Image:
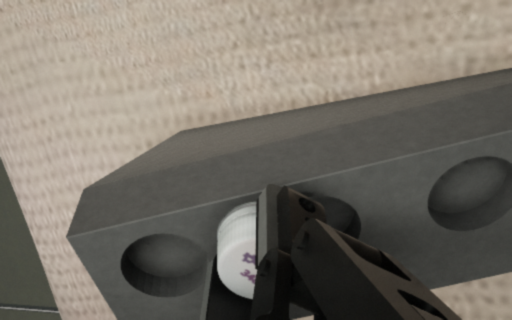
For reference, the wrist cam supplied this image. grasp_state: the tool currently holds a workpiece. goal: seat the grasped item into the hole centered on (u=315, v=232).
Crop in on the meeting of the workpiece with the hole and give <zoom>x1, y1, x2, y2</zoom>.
<zoom>120, 10, 430, 320</zoom>
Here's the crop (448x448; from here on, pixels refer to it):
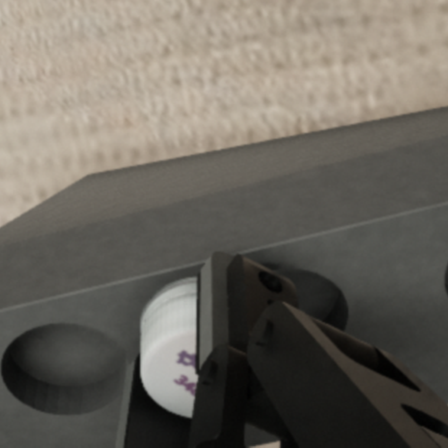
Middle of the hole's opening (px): (283, 321)
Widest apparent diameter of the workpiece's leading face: 123 px
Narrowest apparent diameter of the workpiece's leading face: 92 px
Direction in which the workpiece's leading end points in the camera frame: [0.01, -0.55, 0.84]
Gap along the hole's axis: 4 mm
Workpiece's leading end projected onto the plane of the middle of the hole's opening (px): (200, 314)

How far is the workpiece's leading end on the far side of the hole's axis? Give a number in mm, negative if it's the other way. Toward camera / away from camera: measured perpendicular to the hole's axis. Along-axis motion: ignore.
-7

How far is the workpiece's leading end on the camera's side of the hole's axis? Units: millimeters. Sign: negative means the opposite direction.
7

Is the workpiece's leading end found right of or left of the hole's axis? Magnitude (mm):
Left, 21 mm

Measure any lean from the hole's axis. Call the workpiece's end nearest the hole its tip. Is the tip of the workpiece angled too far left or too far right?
Too far right

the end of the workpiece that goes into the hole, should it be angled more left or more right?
left

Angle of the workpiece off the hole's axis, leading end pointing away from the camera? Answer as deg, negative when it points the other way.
1
